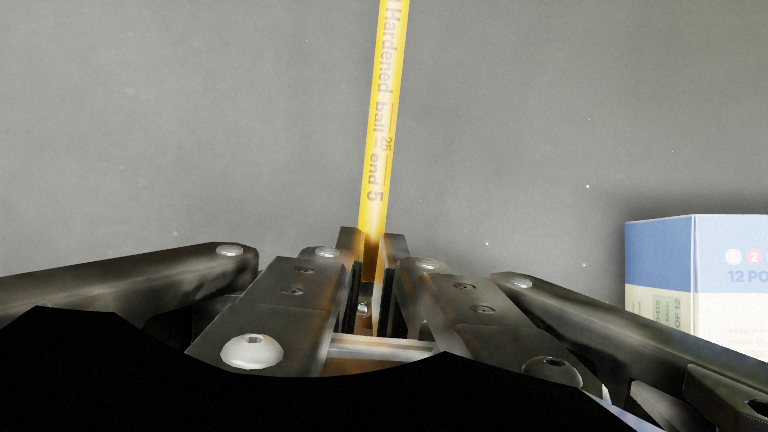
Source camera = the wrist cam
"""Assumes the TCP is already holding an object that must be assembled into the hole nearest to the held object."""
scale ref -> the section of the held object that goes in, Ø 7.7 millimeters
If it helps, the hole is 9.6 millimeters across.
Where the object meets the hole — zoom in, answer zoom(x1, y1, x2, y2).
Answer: zoom(290, 230, 410, 350)
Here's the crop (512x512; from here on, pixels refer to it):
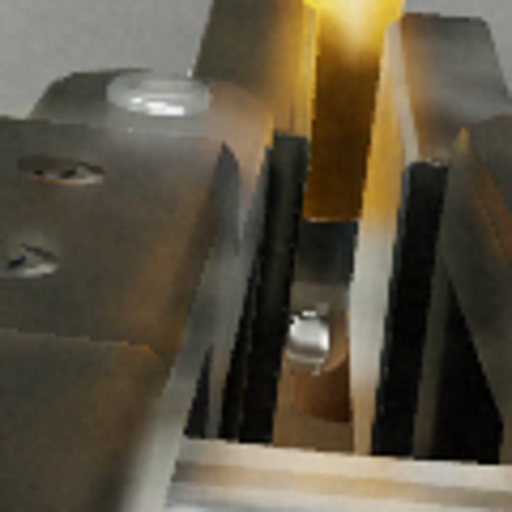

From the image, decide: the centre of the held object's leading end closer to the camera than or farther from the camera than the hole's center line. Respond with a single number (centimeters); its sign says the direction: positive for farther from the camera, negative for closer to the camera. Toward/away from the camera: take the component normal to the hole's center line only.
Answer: 0.1

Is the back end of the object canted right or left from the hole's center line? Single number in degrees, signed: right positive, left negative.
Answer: 10
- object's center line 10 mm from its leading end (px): (322, 223)
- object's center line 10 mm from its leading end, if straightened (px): (296, 235)
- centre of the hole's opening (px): (358, 383)
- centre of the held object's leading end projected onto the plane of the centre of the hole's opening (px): (309, 382)
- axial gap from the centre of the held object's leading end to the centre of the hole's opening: 0.2 cm
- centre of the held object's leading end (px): (308, 363)

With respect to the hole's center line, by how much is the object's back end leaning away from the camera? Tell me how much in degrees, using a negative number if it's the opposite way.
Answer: 12

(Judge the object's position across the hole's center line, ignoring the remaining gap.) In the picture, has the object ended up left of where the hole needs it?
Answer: Yes

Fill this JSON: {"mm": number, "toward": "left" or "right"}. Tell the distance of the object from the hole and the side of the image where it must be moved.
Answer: {"mm": 3, "toward": "right"}
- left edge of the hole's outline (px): (288, 390)
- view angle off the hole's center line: 57 deg
